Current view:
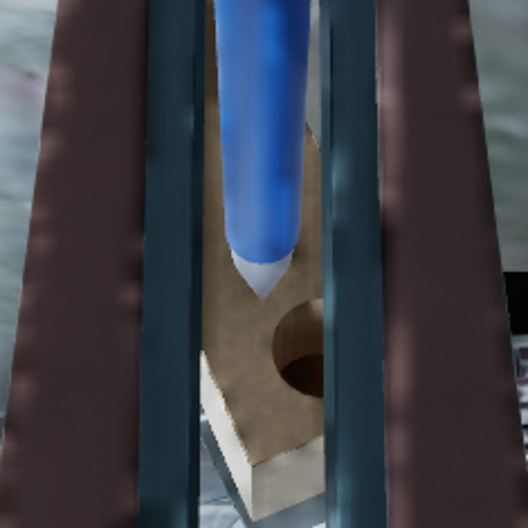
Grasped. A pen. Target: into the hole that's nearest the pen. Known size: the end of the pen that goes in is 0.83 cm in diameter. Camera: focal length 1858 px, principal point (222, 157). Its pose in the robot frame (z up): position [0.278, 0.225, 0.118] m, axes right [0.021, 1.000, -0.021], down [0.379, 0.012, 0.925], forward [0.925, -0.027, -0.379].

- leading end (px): (262, 296)
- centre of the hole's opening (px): (322, 347)
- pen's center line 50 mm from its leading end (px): (262, 124)
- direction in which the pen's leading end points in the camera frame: [0.02, 0.41, 0.91]
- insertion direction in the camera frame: [0.02, 0.38, 0.93]
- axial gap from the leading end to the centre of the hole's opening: 5.9 mm
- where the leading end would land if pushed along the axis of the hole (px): (262, 310)

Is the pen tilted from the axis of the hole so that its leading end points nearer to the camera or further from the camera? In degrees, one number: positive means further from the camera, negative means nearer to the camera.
-2

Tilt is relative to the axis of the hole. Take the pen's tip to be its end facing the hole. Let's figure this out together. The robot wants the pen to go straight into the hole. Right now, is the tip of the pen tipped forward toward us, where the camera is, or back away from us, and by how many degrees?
Forward toward us, 2 degrees.

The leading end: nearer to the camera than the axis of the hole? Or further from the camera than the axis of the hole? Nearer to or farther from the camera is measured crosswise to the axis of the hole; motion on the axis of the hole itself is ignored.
further

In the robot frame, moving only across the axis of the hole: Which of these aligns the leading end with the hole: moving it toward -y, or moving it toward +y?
+y

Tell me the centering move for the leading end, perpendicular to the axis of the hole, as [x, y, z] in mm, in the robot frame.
[0.0, 7.6, 4.8]

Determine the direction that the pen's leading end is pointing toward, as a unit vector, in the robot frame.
[1.00, 0.00, 0.03]

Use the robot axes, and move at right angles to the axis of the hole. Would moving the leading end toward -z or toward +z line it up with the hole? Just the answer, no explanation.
+z

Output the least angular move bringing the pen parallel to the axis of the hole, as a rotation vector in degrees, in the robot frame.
[0, 2, 0]
